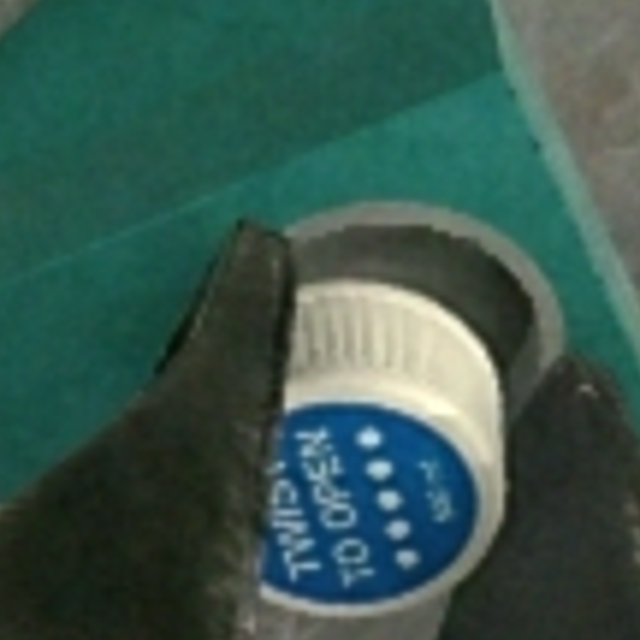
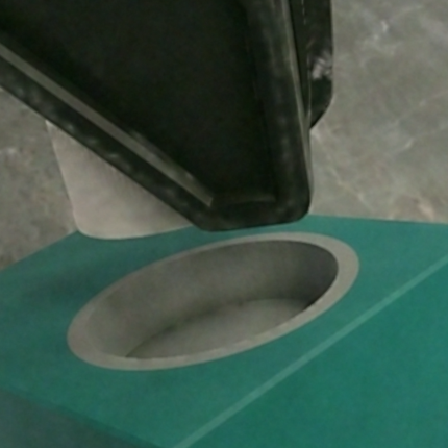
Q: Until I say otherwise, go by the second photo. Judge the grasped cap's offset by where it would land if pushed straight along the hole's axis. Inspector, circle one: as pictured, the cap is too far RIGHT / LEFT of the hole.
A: Right

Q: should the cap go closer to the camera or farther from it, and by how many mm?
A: closer to the camera, 4.7 mm

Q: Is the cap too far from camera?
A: Yes
